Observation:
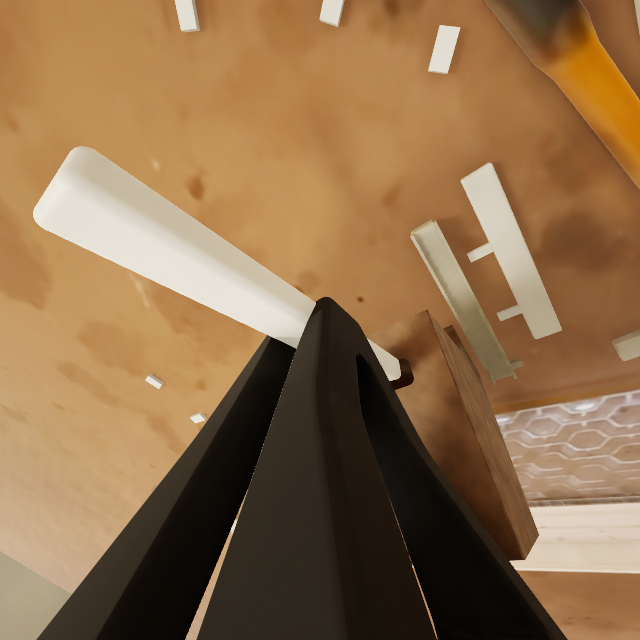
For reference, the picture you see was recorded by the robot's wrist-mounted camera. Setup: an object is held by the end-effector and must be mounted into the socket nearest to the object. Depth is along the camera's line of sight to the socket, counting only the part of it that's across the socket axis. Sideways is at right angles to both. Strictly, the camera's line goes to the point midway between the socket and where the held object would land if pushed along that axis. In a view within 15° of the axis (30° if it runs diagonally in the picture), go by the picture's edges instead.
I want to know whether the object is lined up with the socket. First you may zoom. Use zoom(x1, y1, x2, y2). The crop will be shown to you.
zoom(340, 340, 440, 440)
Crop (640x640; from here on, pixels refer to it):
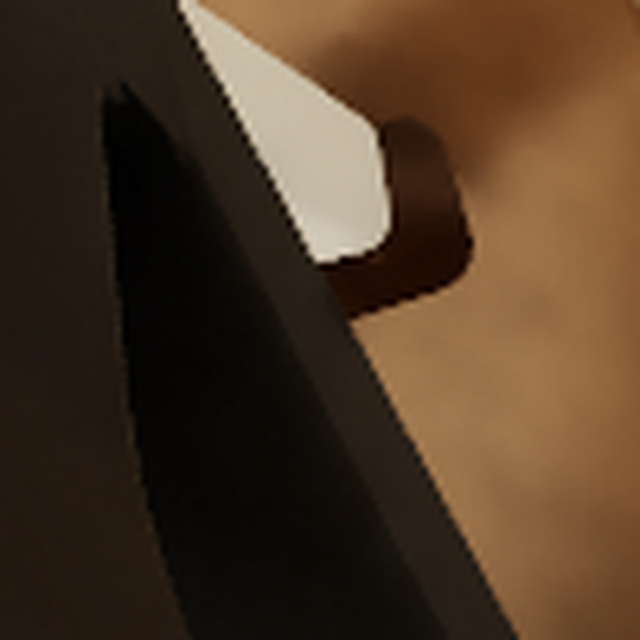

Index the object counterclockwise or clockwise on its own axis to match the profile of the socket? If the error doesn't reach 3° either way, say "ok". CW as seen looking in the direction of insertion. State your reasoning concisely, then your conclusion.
Across its leading end, its midline runs from (282, 143) to (302, 275)
Matched to the socket, that would run from (275, 145) to (309, 273)
So it's rolled about 6° clockwise
Answer: Counterclockwise

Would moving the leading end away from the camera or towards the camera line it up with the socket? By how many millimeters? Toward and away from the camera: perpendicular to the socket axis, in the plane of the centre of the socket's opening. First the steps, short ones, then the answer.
Leading end at (292, 208), socket at (336, 231)
Gap along the axis ≈ 1.4 mm
Pushed straight in, it lands at (303, 214)
Its miss has a component of 36.9 px away from the camera
Scale that way ≈ 17.26 px/mm
Offset = 36.9 / 17.26 = 2.1 mm
Answer: Towards, 2.1 mm

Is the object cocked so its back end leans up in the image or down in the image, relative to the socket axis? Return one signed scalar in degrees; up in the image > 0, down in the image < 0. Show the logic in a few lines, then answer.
Leading end at (292, 208)
10 mm back along its center line: (203, 157)
If it were straight, that would be at (204, 154)
The difference has a component of 2.5 px down in the image
At about 20.28 px/mm, that's 2.5 / 20.28 = 0.1 mm
Its back end leans asin(0.1 / 10) = 1° that way, so its leading end points up in the image
Answer: -1
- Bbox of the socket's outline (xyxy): [203, 104, 485, 357]
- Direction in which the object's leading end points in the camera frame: [0.59, 0.38, 0.71]
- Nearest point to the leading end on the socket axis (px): (325, 225)
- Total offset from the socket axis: 2.1 mm
